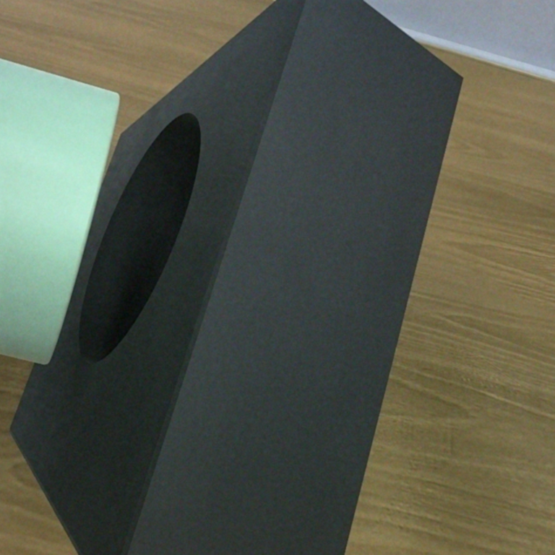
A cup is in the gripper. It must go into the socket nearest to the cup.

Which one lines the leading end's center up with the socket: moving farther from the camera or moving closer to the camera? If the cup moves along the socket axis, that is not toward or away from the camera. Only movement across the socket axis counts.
farther
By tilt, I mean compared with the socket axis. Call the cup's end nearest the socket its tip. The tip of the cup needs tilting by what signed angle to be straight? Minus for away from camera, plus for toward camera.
-7°
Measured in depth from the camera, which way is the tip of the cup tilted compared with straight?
Toward the camera
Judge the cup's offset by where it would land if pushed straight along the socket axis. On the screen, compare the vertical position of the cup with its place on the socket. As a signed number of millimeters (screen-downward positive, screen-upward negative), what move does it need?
-4 mm
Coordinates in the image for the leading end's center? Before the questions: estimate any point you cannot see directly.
(82, 228)
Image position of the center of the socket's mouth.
(133, 234)
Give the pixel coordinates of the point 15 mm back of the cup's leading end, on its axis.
(27, 213)
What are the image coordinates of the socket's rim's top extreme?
(184, 111)
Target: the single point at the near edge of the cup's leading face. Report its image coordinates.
(87, 235)
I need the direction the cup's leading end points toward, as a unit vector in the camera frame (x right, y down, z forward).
[0.90, 0.24, 0.36]
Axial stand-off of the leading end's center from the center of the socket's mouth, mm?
15 mm
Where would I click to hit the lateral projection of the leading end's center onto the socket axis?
(85, 214)
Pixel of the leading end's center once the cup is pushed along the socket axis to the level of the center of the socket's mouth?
(132, 248)
